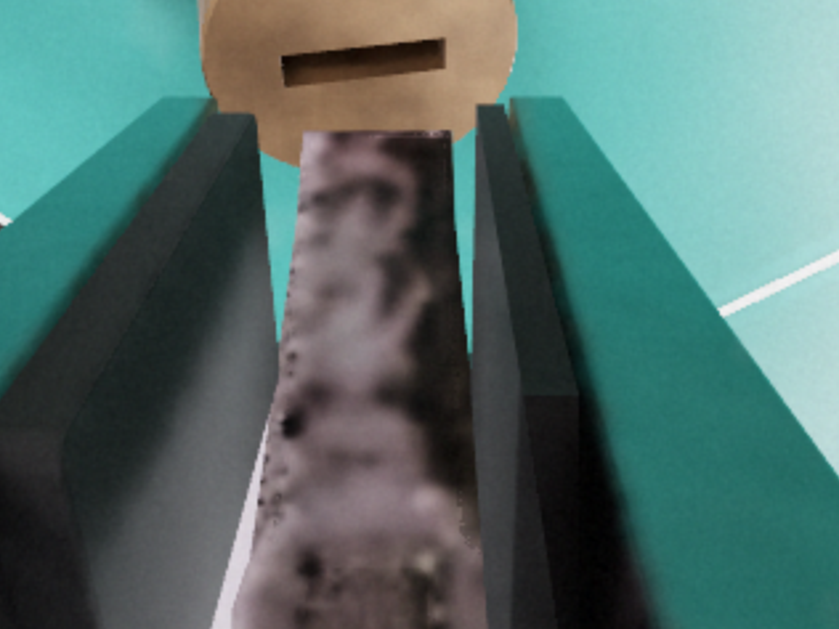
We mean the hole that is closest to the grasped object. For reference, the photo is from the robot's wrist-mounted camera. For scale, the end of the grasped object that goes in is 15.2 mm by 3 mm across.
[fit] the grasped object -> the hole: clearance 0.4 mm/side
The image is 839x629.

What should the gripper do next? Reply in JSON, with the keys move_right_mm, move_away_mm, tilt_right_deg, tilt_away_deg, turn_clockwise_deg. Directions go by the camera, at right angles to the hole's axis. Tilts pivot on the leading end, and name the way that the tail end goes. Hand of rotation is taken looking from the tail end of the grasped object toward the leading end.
{"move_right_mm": 0.1, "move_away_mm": -5.2, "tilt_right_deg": 10, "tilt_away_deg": -6, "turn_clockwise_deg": 0}
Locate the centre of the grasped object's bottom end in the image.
(378, 138)
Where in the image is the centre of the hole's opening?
(364, 62)
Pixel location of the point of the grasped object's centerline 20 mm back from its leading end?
(374, 315)
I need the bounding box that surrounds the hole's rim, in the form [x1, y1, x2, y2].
[279, 37, 445, 87]
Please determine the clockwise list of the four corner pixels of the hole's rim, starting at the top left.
(279, 56), (445, 37), (445, 69), (284, 87)
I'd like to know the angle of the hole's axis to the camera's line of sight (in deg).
38.7
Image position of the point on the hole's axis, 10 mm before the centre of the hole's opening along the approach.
(378, 132)
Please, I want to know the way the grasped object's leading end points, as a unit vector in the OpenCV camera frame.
[-0.02, -0.87, 0.49]
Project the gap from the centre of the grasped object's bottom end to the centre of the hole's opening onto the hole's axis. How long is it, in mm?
5.2 mm
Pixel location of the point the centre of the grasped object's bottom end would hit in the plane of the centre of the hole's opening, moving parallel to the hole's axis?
(371, 103)
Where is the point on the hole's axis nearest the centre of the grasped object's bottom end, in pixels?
(371, 98)
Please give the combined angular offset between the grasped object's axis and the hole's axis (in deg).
11.5
